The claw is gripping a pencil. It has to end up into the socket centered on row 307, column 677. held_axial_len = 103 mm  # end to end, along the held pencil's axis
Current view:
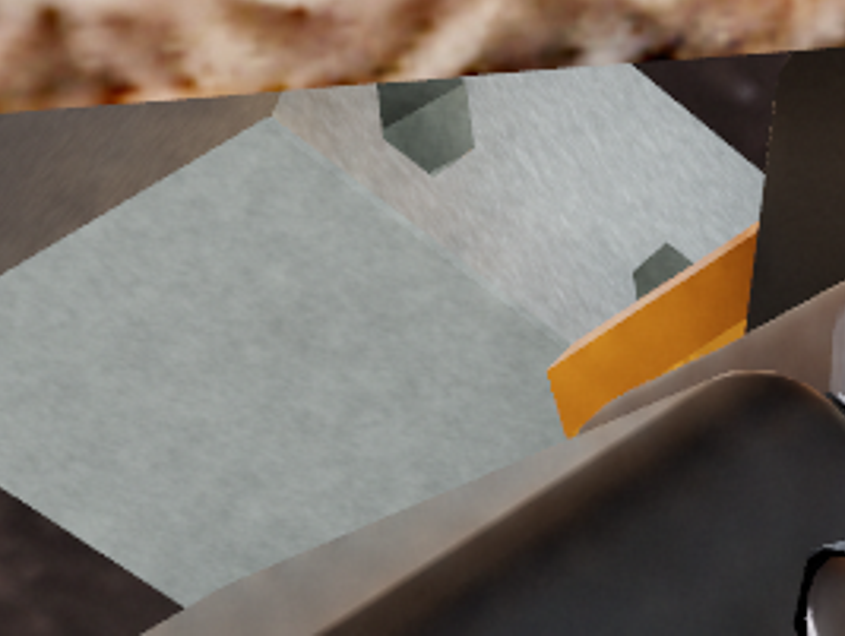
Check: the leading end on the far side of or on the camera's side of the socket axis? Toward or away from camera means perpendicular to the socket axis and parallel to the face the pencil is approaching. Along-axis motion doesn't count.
camera's side
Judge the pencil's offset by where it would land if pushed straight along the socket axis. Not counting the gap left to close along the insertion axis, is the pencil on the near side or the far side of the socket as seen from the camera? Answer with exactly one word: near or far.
near
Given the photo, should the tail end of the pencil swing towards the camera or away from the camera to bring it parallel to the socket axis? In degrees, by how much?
towards, 12°
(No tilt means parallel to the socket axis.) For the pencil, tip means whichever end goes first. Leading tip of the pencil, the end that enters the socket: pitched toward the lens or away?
Toward the lens
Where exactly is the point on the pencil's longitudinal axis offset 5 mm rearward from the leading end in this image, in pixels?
(656, 364)
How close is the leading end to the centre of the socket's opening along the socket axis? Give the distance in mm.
11.6 mm
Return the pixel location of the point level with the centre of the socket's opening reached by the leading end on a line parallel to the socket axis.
(458, 469)
